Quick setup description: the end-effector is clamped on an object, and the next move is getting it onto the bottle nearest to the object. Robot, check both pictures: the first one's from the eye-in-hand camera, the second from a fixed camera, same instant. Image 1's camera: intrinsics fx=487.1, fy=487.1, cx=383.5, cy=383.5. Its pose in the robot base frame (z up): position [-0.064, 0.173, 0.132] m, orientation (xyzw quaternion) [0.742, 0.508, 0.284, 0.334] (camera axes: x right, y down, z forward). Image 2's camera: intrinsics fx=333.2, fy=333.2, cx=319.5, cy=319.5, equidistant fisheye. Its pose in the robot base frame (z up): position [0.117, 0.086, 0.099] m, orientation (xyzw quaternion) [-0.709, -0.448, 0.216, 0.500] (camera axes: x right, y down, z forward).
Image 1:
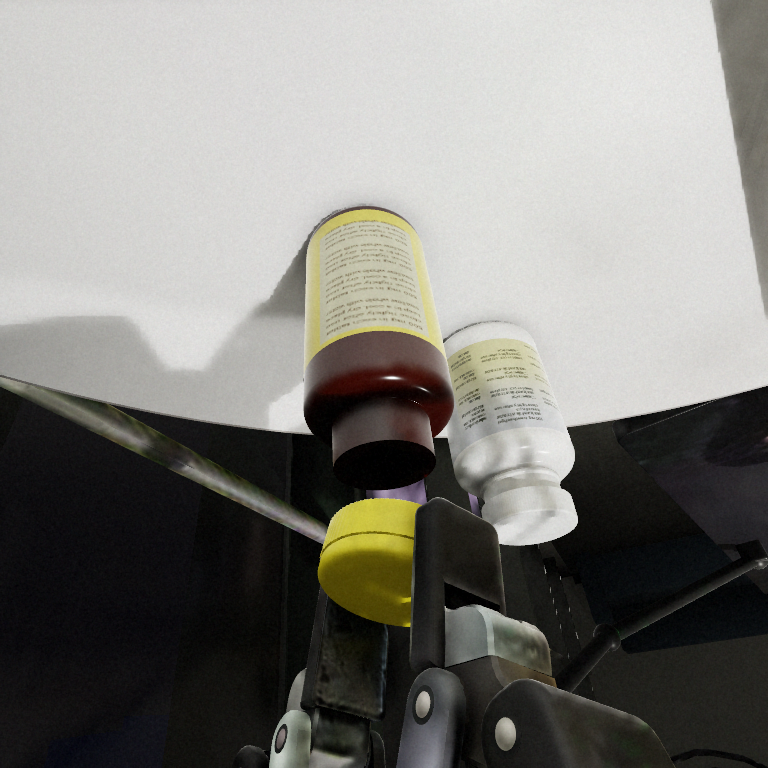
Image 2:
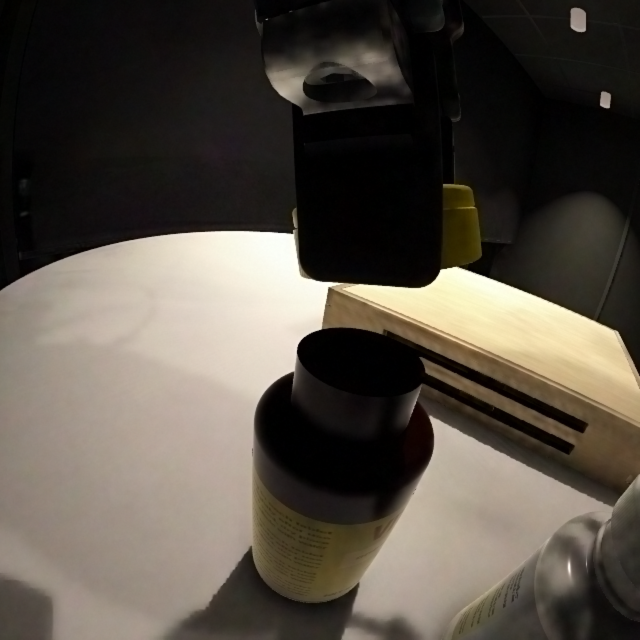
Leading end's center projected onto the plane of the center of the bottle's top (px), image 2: [369, 356]
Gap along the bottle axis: 24 mm
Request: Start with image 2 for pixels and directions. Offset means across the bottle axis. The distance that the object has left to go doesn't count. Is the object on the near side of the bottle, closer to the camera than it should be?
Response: No
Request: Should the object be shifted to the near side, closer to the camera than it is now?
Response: Yes
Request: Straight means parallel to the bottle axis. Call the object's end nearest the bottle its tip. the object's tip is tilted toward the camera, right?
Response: yes
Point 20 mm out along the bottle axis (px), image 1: [390, 529]
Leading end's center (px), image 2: [390, 261]
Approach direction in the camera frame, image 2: [-0.14, 0.90, 0.41]
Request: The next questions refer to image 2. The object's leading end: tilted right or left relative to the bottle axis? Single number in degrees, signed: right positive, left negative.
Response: 18
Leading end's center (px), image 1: [398, 542]
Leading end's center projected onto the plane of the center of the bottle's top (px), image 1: [390, 466]
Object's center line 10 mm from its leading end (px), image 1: [392, 576]
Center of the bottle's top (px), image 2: [362, 356]
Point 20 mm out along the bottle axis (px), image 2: [379, 278]
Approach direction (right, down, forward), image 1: [-0.08, -0.78, 0.62]
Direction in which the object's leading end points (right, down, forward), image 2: [0.15, 0.95, 0.27]
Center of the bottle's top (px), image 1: [384, 467]
